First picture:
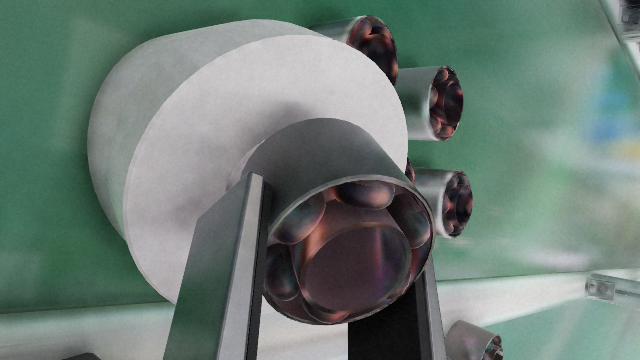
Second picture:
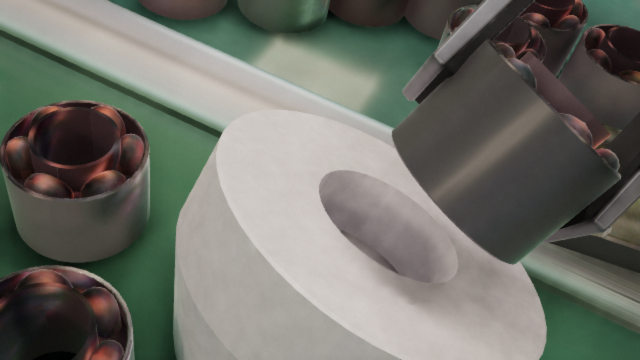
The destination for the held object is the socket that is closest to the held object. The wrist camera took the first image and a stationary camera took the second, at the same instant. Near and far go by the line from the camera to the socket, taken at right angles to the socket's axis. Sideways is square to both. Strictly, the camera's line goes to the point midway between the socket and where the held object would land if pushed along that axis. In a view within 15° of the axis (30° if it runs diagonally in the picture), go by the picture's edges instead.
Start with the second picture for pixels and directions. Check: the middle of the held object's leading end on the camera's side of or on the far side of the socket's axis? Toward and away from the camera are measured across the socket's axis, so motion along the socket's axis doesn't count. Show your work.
The second picture: leading end at (453, 195), socket at (389, 222)
The first picture: leading end at (314, 188), socket at (287, 193)
Let g be the gap along the axis, d the offset away from the second picture's camera, and s the offset to the right in the second picture
s ≈ 9.0 mm
In the second picture it looks 15.2 mm out along the axis: 0.9 g + 0.44 d - 0.01 s = 15.2
In the first picture it looks -6.7 mm across the axis (down is positive): 0.93 d + 0.36 s = -6.7
Solving: g = 22.2 mm, d = -10.7 mm
Answer: camera's side
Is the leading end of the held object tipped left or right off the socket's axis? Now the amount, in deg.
11° left
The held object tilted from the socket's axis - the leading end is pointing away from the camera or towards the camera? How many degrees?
9° towards
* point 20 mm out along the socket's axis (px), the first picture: (315, 221)
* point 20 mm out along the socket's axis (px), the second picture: (429, 169)
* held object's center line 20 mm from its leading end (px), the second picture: (514, 141)
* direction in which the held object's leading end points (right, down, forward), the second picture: [-0.68, 0.66, 0.32]
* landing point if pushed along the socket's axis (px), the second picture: (405, 256)
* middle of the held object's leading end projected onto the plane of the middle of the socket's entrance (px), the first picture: (281, 158)
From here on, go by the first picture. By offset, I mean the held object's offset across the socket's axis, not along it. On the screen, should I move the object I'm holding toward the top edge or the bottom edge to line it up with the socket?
bottom
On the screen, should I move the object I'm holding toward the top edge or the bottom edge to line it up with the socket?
bottom
